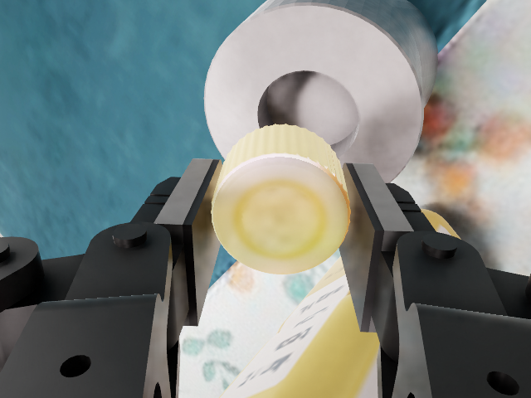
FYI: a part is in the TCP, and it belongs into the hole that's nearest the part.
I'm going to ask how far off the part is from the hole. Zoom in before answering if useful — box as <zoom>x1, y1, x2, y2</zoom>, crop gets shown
<zoom>170, 10, 470, 310</zoom>
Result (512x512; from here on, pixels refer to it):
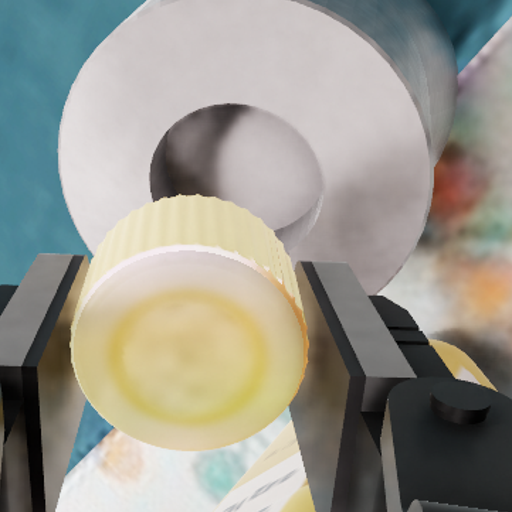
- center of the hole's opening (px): [233, 189]
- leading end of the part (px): [190, 294]
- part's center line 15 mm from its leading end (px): [187, 342]
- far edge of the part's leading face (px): [160, 378]
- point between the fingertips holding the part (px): [188, 336]
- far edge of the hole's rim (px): [206, 257]
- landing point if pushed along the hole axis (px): [229, 197]
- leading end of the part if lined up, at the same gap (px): [195, 285]
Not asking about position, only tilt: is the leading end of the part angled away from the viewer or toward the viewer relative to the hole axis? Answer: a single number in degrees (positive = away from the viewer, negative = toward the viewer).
13
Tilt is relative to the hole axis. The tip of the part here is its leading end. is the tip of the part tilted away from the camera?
yes
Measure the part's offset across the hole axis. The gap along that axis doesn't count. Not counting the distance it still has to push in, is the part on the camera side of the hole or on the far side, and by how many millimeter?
On the far side, 1.8 mm.
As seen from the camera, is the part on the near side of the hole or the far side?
far
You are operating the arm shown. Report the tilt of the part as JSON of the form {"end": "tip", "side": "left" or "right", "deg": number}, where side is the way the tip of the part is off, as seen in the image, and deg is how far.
{"end": "tip", "side": "left", "deg": 8}
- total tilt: 15°
